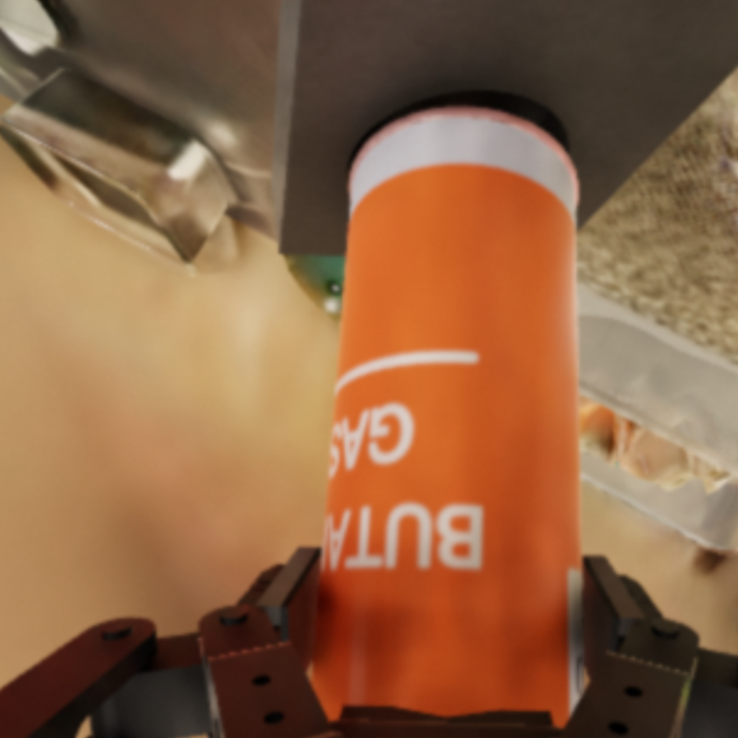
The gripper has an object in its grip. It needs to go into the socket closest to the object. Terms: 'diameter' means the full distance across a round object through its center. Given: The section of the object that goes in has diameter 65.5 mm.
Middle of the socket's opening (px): (457, 174)
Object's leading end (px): (463, 197)
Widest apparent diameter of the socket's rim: 227 px
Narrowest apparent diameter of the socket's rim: 137 px
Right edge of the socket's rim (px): (569, 153)
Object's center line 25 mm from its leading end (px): (460, 274)
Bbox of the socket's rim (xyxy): [346, 90, 569, 232]
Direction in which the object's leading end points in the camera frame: [0.03, -0.97, 0.24]
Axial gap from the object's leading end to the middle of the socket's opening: 10.7 mm
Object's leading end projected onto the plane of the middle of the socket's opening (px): (458, 163)
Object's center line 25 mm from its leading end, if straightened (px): (475, 279)

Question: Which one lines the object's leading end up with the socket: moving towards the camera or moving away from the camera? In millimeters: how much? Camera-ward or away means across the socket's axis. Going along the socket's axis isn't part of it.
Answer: 5.1 mm away

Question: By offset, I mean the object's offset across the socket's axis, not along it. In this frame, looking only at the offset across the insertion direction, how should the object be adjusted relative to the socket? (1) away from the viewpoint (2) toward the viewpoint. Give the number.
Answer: 1

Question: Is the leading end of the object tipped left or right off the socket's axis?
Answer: Right

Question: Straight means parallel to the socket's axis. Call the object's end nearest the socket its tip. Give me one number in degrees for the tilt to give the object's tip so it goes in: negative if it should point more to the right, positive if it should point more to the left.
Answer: +9°

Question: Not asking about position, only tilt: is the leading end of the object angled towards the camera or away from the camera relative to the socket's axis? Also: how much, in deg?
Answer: 9° away

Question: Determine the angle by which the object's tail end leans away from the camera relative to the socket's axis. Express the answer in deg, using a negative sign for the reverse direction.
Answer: -9
